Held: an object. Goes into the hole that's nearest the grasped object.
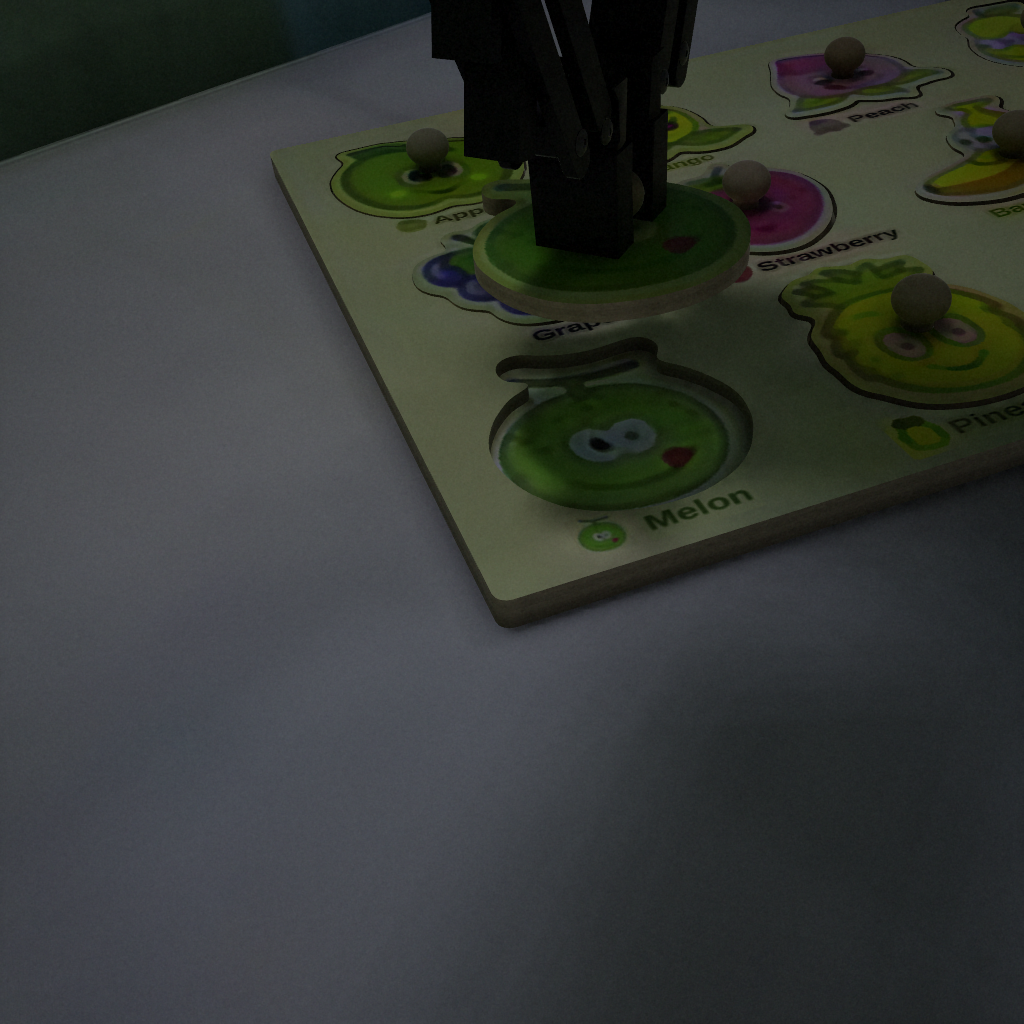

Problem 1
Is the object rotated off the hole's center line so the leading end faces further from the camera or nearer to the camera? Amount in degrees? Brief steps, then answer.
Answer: If it were straight, the object would be seen about 62° from end-on
It's seen about 63° from end-on
Its upper end leans 63 - 62 = 1° further from the camera, so its leading end points nearer to the camera
Answer: Nearer, 1°
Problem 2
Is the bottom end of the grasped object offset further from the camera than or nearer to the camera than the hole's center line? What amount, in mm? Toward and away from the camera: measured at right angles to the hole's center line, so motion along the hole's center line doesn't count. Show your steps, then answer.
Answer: Leading end at x=596, y=241, hole at x=606, y=413
Gap along the axis ≈ 35.1 mm
Pushed straight in, it lands at x=601, y=386
Its miss has a component of 27.3 px further from the camera
Scale that way ≈ 2.66 px/mm
Offset = 27.3 / 2.66 = 10.3 mm
Answer: Further, 10.3 mm
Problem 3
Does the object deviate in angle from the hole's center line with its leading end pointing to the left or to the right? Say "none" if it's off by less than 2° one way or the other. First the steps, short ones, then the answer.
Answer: Leading end at x=596, y=241
10 mm back along its center line: x=594, y=194
If it were straight, that would be at x=594, y=195
The difference has a component of 0.0 px to the right
At about 5.13 px/mm, that's 0.0 / 5.13 = 0.0 mm
Its upper end leans asin(0.0 / 10) = 0° that way
Answer: none
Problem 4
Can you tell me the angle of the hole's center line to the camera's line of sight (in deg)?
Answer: 54°
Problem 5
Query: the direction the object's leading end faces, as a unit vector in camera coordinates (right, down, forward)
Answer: [0.08, 0.76, 0.64]
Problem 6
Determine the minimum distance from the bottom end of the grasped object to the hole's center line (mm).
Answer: 10.3 mm
